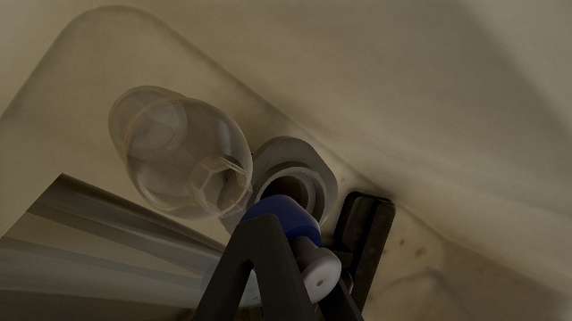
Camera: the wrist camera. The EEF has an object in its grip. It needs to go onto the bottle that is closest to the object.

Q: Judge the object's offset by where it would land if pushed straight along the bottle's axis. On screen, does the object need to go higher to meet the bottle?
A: Yes
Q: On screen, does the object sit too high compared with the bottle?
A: No
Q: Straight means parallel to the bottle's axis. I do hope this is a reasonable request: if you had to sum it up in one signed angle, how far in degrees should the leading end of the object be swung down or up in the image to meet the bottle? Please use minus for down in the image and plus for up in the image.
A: -14°
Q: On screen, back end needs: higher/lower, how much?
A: Higher, 14°
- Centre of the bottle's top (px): (227, 191)
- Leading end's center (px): (268, 227)
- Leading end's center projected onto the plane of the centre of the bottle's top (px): (249, 210)
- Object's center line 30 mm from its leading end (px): (319, 283)
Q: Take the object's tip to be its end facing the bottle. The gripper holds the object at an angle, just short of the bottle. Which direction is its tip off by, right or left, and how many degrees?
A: Left, 7 degrees
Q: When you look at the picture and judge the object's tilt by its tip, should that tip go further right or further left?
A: The tip should go further right.
